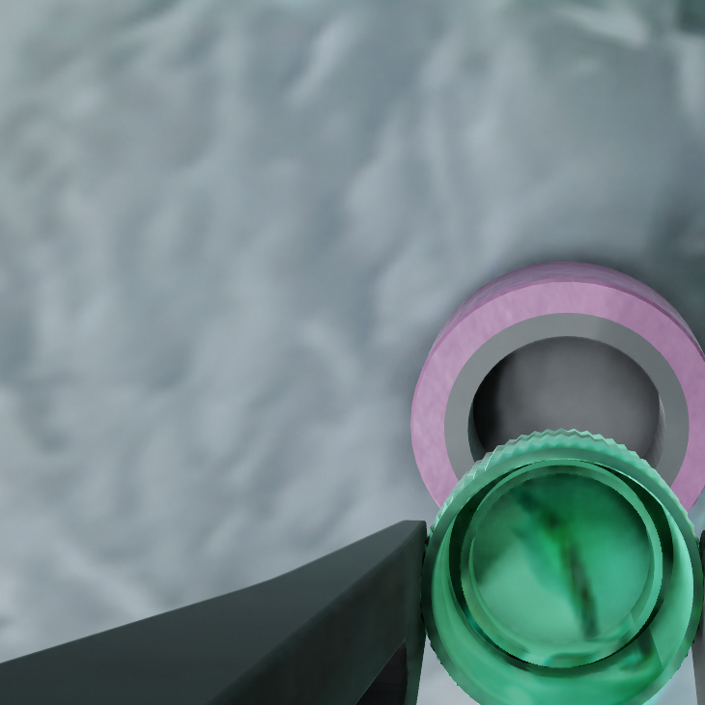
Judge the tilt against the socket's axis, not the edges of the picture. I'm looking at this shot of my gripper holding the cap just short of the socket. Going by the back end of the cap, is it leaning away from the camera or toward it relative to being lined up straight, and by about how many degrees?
Toward the camera, 16°
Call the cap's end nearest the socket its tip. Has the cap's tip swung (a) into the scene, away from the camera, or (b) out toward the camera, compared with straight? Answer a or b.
a
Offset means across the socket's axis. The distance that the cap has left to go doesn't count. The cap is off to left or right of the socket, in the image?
Left
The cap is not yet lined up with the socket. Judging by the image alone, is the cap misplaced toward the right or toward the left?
Toward the left
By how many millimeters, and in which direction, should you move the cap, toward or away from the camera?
1.3 mm away from the camera
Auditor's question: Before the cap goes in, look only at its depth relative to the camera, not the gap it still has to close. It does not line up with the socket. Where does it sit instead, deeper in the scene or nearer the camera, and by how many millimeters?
Nearer the camera, 1.3 mm
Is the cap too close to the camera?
Yes.
